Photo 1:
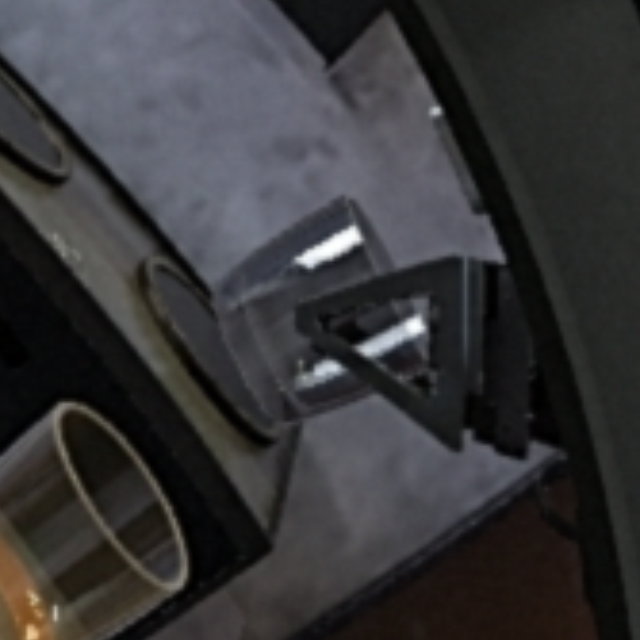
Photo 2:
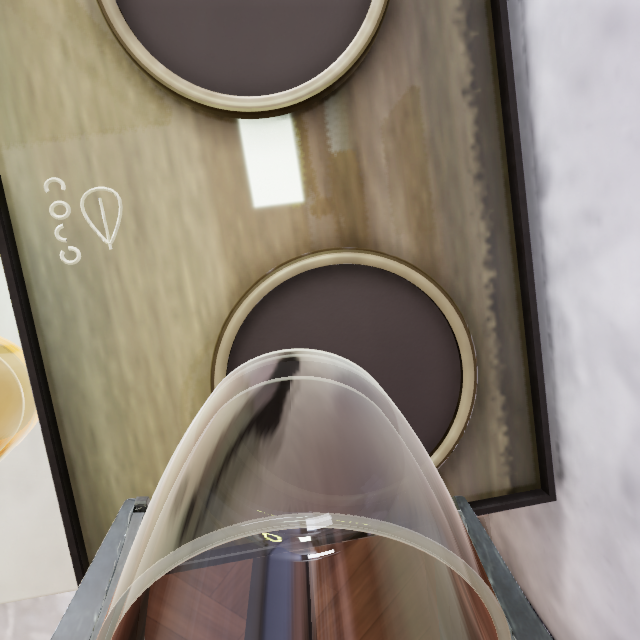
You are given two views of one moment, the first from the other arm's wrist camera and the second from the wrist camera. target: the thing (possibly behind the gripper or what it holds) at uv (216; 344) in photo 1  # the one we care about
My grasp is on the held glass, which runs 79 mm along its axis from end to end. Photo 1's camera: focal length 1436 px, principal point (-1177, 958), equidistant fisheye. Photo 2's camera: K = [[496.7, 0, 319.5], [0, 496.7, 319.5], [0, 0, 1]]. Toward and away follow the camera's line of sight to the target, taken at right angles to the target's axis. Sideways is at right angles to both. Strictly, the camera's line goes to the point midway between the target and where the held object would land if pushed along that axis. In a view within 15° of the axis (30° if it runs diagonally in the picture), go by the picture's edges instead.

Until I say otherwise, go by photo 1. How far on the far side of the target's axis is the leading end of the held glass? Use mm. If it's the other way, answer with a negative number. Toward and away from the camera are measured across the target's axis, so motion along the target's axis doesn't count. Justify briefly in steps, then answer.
Photo 1: leading end at (249, 355), target at (216, 344)
Photo 2: leading end at (298, 437), target at (346, 384)
Let g be the gap along the axis, d the offset away from photo 1's camera, and s the offset downward in photo 1
s ≈ 12.2 mm
In photo 1 it looks 9.7 mm out along the axis: 0.97 g + 0.25 d = 9.7
In photo 2 it looks -20.6 mm across the axis (right is positive): 0.94 d - 0.34 s = -20.6
Solving: g = 14.5 mm, d = -17.5 mm
Final answer: -17.5
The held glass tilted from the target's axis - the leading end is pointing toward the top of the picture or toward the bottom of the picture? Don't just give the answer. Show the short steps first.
Leading end at (249, 355)
20 mm back along its center line: (285, 336)
If it were straight, that would be at (281, 328)
The difference has a component of 8.9 px toward the bottom of the picture
At about 2.57 px/mm, that's 8.9 / 2.57 = 3.5 mm
Its back end leans asin(3.5 / 20) = 10° that way, so its leading end points toward the top of the picture
Final answer: up
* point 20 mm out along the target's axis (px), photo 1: (246, 318)
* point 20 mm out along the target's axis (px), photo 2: (354, 402)
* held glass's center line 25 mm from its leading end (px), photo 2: (300, 487)
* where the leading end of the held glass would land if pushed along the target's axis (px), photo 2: (297, 421)
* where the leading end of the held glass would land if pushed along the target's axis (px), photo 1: (227, 375)
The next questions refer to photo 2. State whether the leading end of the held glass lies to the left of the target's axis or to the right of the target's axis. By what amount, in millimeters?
left, 19.2 mm
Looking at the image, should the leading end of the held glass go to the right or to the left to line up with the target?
right
